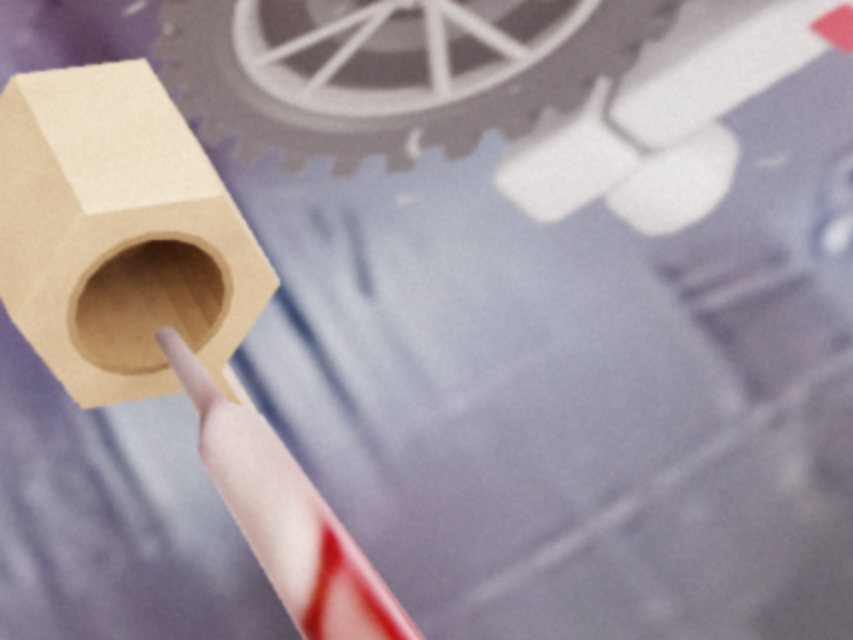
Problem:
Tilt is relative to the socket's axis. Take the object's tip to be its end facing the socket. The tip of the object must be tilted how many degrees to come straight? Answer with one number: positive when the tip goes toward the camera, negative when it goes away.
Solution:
-3°

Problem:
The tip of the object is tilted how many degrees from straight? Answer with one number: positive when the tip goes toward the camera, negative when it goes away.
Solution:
+3°

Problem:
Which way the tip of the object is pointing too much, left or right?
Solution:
It points too much to the left.

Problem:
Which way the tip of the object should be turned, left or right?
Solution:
It should be turned to the right.

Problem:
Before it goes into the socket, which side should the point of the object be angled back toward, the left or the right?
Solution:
It should be angled back toward the right.
